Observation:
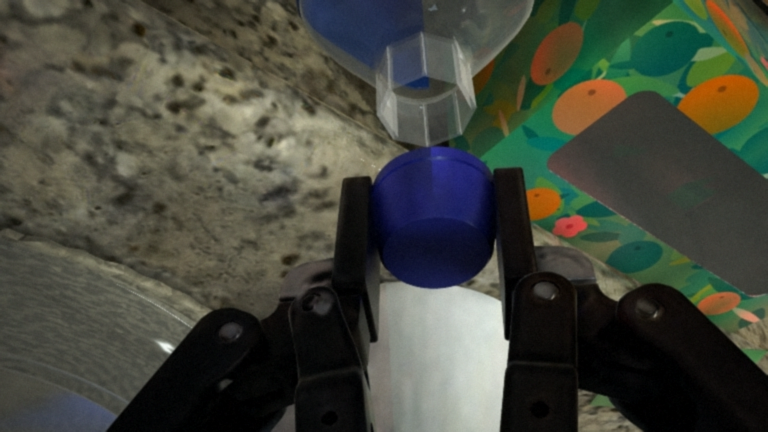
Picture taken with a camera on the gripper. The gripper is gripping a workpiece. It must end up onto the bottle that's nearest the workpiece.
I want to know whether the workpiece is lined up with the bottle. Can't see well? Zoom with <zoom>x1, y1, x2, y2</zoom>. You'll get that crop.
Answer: <zoom>320, 0, 610, 290</zoom>
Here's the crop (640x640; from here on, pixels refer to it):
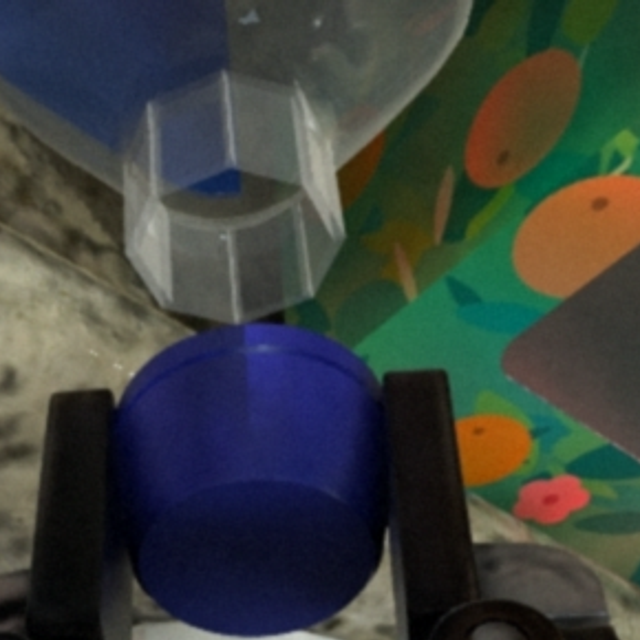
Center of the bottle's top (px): (234, 246)
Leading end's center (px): (250, 423)
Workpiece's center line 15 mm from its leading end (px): (255, 517)
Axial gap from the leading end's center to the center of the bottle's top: 19 mm
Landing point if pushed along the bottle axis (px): (240, 307)

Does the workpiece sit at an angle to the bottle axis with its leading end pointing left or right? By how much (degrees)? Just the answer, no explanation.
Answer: 2° right

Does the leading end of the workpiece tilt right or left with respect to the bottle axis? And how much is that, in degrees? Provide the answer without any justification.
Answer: 2° right

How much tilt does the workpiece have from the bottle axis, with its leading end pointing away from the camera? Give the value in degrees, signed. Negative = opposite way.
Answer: 4

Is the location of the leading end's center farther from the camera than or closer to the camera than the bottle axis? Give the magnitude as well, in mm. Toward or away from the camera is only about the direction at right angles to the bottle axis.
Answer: 10 mm farther

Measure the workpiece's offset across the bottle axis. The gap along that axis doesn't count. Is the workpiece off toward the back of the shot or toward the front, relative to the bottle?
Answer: Toward the back
